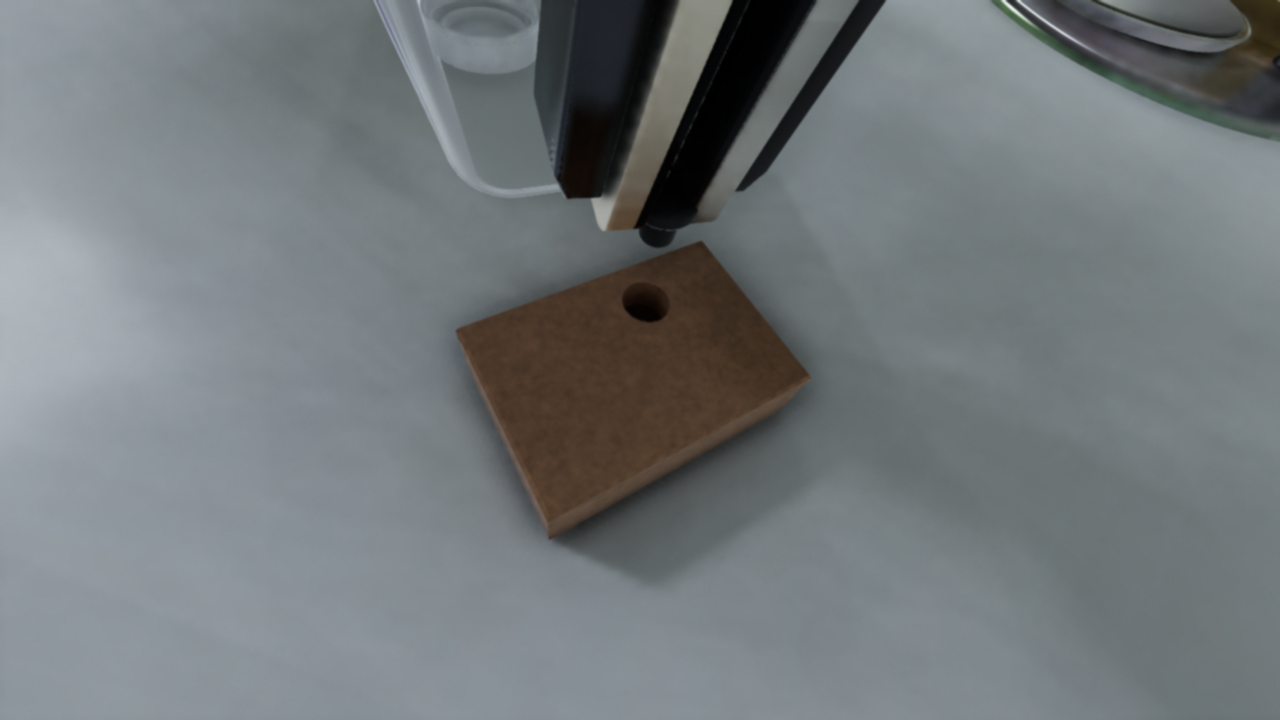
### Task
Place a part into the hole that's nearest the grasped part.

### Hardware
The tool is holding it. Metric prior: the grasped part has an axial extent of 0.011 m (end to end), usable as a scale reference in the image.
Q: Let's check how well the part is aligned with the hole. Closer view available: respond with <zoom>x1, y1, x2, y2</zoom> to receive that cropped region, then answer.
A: <zoom>550, 130, 770, 350</zoom>
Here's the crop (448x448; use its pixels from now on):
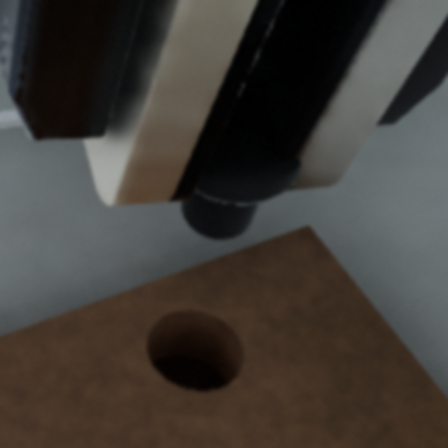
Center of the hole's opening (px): [196, 349]
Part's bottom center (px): [216, 214]
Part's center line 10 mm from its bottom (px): [238, 129]
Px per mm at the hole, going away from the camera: 8.9
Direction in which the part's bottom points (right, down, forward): [-0.13, 0.38, 0.92]
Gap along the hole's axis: 12 mm
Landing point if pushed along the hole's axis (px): [193, 306]
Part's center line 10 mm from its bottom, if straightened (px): [240, 116]
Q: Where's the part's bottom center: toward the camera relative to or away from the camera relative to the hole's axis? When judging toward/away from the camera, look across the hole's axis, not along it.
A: Away
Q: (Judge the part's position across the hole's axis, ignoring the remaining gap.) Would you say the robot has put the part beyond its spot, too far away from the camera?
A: Yes
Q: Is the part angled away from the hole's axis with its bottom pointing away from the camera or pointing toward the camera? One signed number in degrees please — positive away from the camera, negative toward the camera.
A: 7
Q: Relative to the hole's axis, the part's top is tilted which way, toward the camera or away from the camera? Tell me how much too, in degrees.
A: Toward, 7°
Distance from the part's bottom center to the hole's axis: 5 mm
